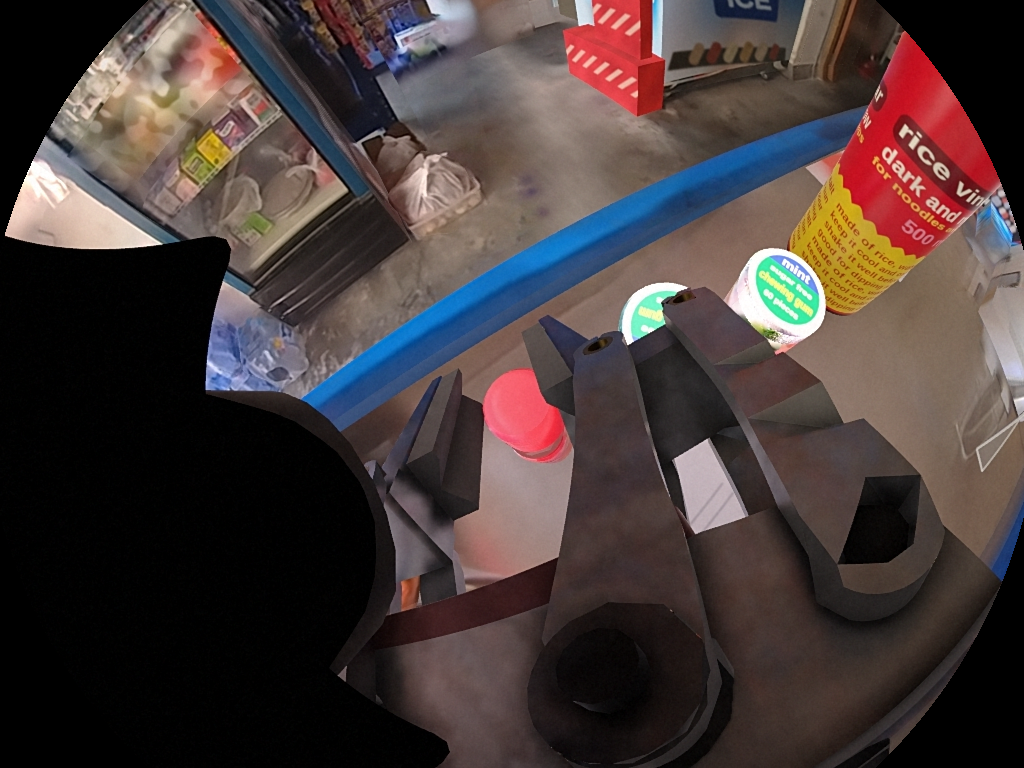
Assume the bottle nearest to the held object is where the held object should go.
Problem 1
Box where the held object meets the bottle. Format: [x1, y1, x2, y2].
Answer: [420, 370, 560, 510]
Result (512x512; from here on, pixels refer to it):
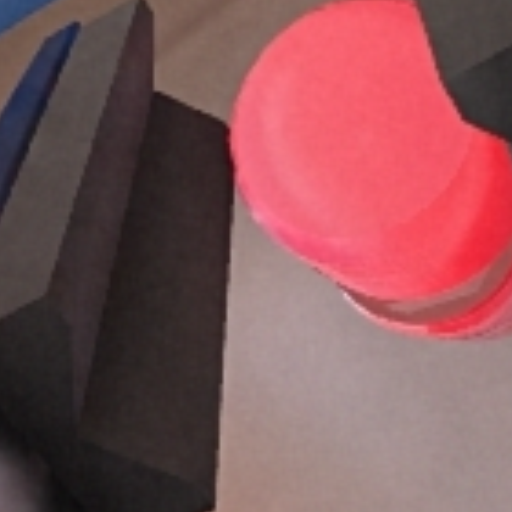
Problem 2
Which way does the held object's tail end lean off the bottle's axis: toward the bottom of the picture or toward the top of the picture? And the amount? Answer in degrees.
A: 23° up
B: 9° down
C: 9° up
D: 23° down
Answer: C
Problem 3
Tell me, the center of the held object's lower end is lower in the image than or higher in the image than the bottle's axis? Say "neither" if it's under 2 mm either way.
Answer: higher
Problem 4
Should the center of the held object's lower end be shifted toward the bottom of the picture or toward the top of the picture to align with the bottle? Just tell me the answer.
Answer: down
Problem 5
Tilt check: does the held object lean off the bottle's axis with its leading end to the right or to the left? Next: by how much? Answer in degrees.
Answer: 7° right
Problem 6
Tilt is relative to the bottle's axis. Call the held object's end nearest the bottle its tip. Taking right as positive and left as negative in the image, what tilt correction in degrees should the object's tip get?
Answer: -7°
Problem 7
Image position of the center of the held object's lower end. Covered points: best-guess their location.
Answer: (409, 172)
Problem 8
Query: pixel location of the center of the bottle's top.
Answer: (393, 202)
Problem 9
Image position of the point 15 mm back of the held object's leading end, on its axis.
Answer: (366, 129)
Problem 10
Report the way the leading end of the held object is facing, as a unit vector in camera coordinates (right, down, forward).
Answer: [0.33, 0.37, 0.87]
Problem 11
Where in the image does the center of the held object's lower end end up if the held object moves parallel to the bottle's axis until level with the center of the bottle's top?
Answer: (413, 176)
